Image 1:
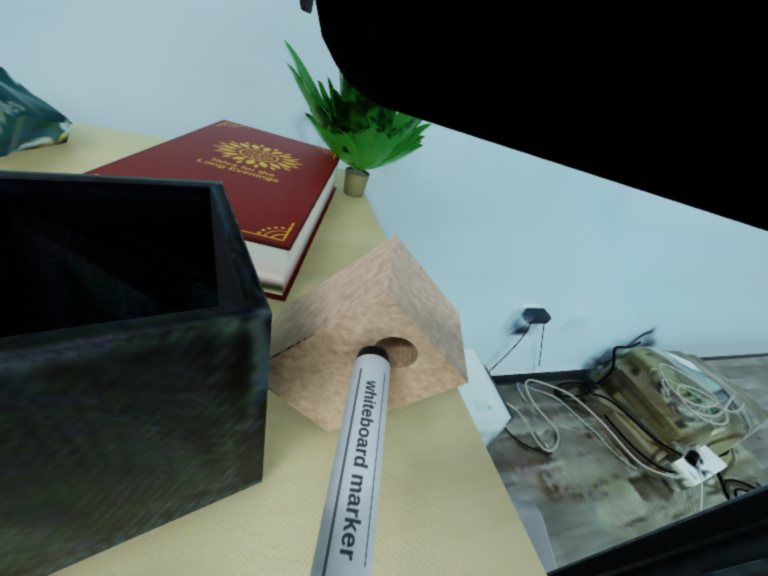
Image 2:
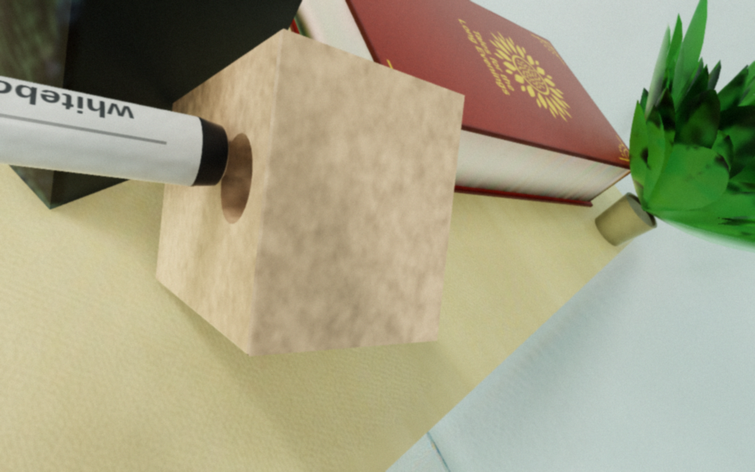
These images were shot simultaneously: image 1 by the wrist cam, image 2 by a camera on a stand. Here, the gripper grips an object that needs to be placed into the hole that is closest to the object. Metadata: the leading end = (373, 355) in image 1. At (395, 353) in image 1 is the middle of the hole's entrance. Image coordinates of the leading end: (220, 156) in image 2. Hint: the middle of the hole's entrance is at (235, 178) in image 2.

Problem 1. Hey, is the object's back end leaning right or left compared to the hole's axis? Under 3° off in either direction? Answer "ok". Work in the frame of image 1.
ok
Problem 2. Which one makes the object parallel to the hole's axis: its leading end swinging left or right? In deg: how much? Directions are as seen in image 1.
Right, 1.0°
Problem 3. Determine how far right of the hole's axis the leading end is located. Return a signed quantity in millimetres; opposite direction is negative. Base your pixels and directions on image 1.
-10
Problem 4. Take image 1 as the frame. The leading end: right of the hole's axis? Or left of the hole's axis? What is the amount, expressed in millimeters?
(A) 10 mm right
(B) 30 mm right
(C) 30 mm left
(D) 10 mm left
D
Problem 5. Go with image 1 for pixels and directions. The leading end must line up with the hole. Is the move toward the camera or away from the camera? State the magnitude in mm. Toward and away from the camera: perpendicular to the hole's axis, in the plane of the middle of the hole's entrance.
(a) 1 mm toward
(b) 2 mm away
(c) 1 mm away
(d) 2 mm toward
d
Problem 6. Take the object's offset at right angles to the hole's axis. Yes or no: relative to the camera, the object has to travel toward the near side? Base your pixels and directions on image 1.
Yes
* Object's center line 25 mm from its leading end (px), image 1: (366, 403)
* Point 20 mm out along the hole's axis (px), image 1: (391, 390)
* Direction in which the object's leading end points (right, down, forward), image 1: [0.09, -0.59, 0.80]
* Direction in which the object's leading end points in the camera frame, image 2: [0.80, 0.06, 0.60]
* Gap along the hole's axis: 1 mm
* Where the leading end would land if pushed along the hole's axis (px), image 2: (226, 157)
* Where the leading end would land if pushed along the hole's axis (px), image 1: (374, 352)
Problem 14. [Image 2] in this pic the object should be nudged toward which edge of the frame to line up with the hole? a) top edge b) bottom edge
b
